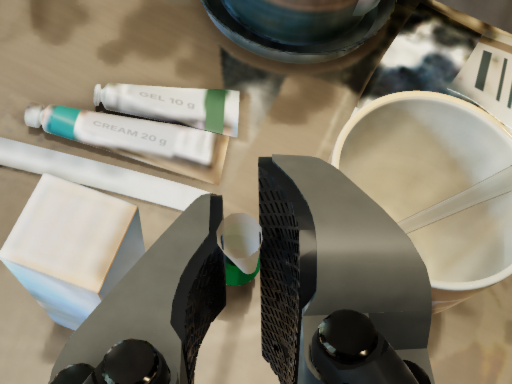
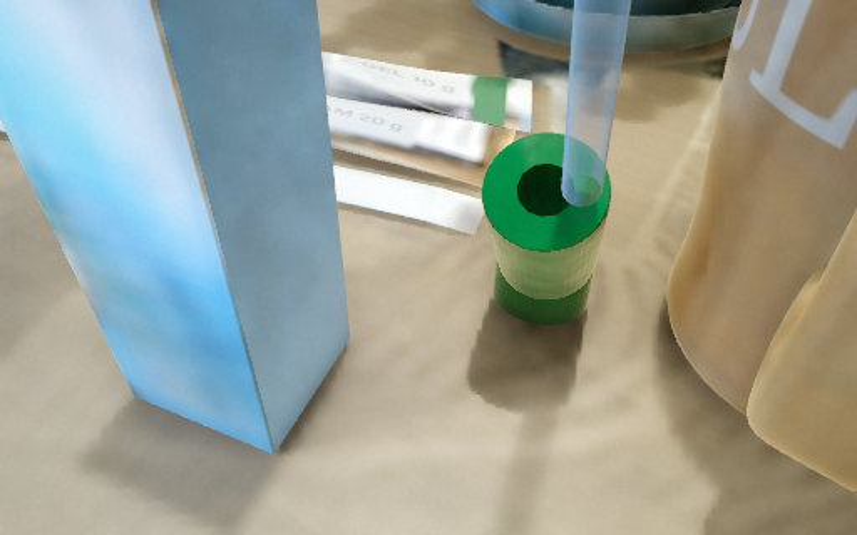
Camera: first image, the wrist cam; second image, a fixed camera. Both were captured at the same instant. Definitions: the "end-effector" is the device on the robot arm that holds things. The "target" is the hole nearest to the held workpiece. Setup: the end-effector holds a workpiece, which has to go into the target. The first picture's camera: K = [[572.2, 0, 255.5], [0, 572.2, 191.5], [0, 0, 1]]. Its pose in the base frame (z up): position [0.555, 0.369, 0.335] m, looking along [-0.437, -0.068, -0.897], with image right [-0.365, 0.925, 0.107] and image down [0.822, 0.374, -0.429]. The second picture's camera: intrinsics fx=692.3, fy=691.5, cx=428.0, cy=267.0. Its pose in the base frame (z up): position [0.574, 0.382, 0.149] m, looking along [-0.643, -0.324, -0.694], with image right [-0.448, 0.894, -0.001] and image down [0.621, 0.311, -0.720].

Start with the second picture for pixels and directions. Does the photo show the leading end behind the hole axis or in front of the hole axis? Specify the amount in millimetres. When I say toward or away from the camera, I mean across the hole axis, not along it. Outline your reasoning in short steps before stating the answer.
The second picture: leading end at [581, 190], hole at [545, 189]
The first picture: leading end at [248, 266], hole at [234, 260]
Let g be the gap along the axis, d the offset away from the second picture's camera, and s the offset to the right in the second picture
s ≈ 7.2 mm
In the second picture it looks -0.4 mm out along the axis: 0.37 g + 0.93 d - 0.06 s = -0.4
In the first picture it looks 0.7 mm out along the axis: 0.21 g - 0.95 d - 0.23 s = 0.7
Solving: g = 4.1 mm, d = -1.6 mm
=> In front, 1.6 mm

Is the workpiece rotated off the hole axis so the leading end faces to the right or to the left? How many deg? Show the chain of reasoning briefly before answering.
Leading end at [581, 190]
30 mm back along its center line: [593, 80]
If it were straight, that would be at [589, 119]
The difference has a component of 3.2 px to the right
At about 6.44 px/mm, that's 3.2 / 6.44 = 0.5 mm
Its back end leans asin(0.5 / 30) = 1° that way, so its leading end points to the left
=> Left, 1°

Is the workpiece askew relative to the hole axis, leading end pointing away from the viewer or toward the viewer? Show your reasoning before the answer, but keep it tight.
Leading end at [581, 190]
30 mm back along its center line: [593, 80]
If it were straight, that would be at [589, 119]
The difference has a component of 41.0 px away from the viewer
At about 5.65 px/mm, that's 41.0 / 5.65 = 7.3 mm
Its back end leans asin(7.3 / 30) = 14° that way, so its leading end points toward the viewer
=> Toward
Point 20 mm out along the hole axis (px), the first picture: [232, 269]
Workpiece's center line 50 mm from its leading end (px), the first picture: [247, 262]
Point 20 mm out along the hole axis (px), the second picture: [544, 147]
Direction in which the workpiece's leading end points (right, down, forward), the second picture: [0.12, 0.49, 0.86]
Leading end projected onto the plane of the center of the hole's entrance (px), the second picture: [580, 197]
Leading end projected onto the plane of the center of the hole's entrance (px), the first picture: [248, 264]

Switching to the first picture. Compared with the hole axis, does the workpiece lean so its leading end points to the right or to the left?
Left
